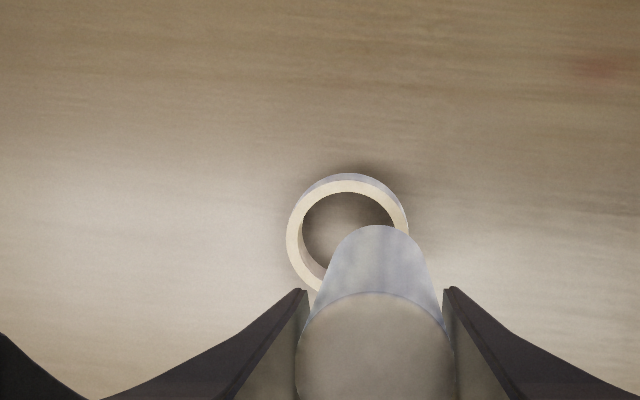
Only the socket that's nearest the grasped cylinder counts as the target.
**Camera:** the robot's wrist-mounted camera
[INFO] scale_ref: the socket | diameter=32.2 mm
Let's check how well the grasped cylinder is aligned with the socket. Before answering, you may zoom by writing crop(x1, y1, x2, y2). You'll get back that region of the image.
crop(250, 70, 580, 400)
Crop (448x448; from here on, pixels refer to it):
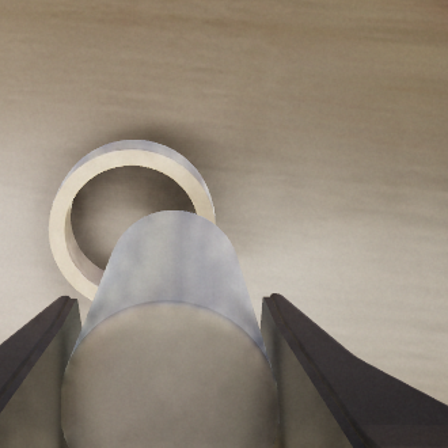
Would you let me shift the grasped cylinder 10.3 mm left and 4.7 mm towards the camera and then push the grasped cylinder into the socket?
No. Tilt the grasped cylinder's rear end 5° away from the camera, pivoting on its leading end. Then make that move, and slide it straight in.
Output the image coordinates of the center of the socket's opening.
[131, 231]
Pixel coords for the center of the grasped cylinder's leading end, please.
[173, 274]
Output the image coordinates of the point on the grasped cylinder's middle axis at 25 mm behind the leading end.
[173, 300]
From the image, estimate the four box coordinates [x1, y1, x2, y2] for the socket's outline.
[64, 165, 199, 295]
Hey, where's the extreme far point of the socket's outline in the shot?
[128, 296]
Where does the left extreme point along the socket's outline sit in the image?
[64, 228]
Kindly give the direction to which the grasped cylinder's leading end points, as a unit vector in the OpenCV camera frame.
[0.09, -0.11, 0.99]
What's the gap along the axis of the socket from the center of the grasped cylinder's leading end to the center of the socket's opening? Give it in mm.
Can't tell exactly when looking along the axis: roughly 0 to 25 mm. A side view would help.
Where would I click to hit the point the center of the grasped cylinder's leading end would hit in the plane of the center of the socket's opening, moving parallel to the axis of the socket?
[173, 252]
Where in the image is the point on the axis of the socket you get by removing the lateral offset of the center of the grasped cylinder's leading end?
[128, 251]
